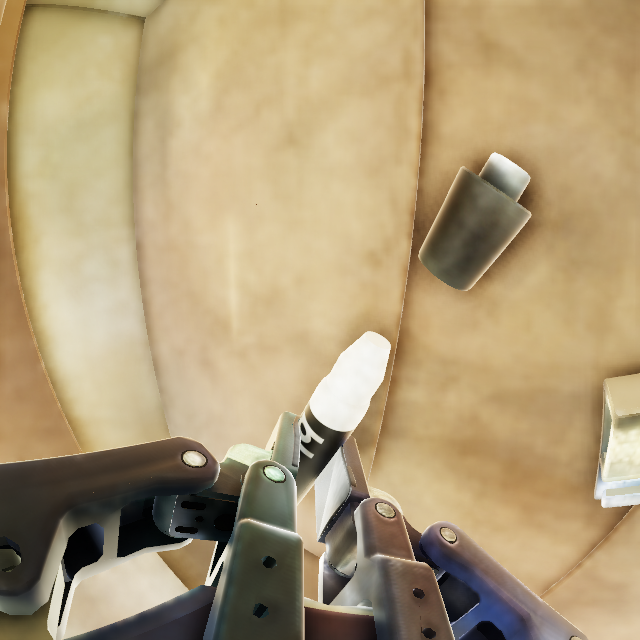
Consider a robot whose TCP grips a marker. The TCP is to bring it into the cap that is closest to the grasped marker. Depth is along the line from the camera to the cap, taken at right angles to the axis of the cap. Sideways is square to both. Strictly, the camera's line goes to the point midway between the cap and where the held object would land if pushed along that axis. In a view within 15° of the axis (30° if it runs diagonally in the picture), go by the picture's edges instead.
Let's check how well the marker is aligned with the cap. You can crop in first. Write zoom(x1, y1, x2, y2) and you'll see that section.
zoom(220, 160, 550, 490)
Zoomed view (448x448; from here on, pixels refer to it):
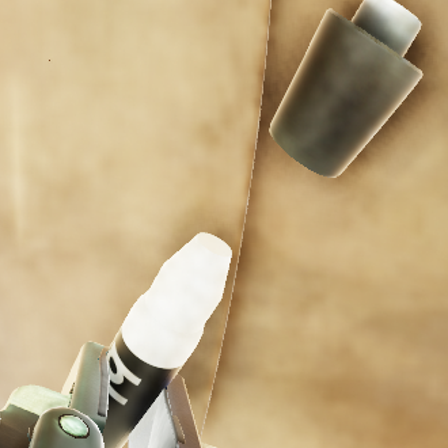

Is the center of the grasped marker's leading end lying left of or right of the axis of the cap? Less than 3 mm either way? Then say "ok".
Left

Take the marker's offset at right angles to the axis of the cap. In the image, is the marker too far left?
Yes

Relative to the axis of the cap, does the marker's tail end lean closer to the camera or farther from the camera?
Closer

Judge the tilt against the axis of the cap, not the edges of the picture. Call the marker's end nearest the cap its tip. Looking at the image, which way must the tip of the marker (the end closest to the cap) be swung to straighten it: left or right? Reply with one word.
right

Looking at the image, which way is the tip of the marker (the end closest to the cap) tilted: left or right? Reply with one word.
left
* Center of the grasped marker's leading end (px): (214, 244)
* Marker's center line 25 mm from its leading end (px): (162, 330)
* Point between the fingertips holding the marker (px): (122, 386)
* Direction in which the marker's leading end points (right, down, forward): [0.40, -0.81, -0.42]
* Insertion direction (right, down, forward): [0.38, -0.72, -0.58]
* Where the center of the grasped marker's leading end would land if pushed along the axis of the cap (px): (286, 139)
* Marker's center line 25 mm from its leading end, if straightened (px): (162, 316)
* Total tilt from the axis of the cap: 10.7 degrees
